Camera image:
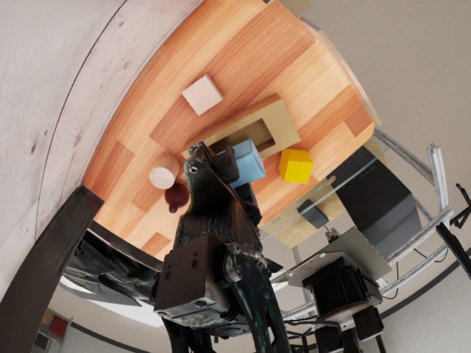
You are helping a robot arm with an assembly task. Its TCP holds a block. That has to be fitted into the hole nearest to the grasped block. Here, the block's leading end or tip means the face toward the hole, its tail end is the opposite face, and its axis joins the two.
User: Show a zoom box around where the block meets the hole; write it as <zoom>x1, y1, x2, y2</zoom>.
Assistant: <zoom>150, 60, 290, 200</zoom>
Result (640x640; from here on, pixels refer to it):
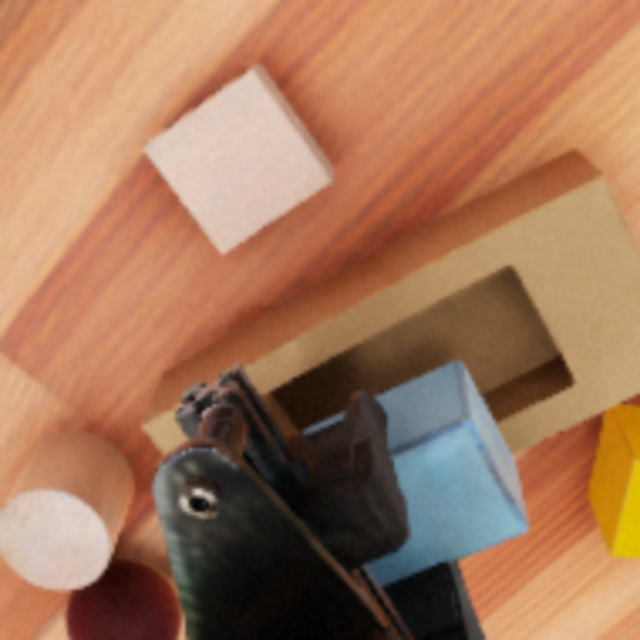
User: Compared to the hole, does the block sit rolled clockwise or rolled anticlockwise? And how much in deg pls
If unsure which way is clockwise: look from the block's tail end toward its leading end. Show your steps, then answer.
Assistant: Across its leading end, its midline runs from [245, 519] to [490, 410]
Matched to the hole, that would run from [248, 523] to [487, 405]
So it's rolled about 2° clockwise
Answer: 2° clockwise
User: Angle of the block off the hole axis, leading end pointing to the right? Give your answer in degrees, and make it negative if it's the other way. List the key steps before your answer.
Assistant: Leading end at [363, 466]
10 mm back along its center line: [362, 489]
If it were straight, that would be at [363, 489]
The difference has a component of 1.3 px to the left
At about 4.78 px/mm, that's 1.3 / 4.78 = 0.3 mm
Its tail end leans asin(0.3 / 10) = 2° that way, so its leading end points to the right
Answer: 2
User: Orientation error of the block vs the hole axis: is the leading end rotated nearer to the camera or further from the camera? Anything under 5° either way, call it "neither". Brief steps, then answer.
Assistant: If it were straight, the block would be seen about 29° from end-on
It's seen about 29° from end-on
Its tail end leans 29 - 29 = 0°
Answer: neither
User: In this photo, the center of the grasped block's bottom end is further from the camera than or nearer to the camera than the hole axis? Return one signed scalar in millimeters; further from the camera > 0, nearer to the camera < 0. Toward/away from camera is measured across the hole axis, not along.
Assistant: 14.9
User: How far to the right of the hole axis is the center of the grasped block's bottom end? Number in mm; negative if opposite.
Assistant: -11.8
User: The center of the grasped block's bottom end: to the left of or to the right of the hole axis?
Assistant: Left
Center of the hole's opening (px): [413, 392]
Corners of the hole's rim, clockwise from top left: [249, 402], [513, 262], [576, 384], [324, 510]
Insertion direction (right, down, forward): [-0.03, -0.54, 0.84]
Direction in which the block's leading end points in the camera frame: [0.00, -0.55, 0.84]
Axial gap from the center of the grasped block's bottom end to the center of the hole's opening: 4.5 mm
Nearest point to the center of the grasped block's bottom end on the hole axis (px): [414, 400]
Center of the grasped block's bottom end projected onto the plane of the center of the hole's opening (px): [363, 456]
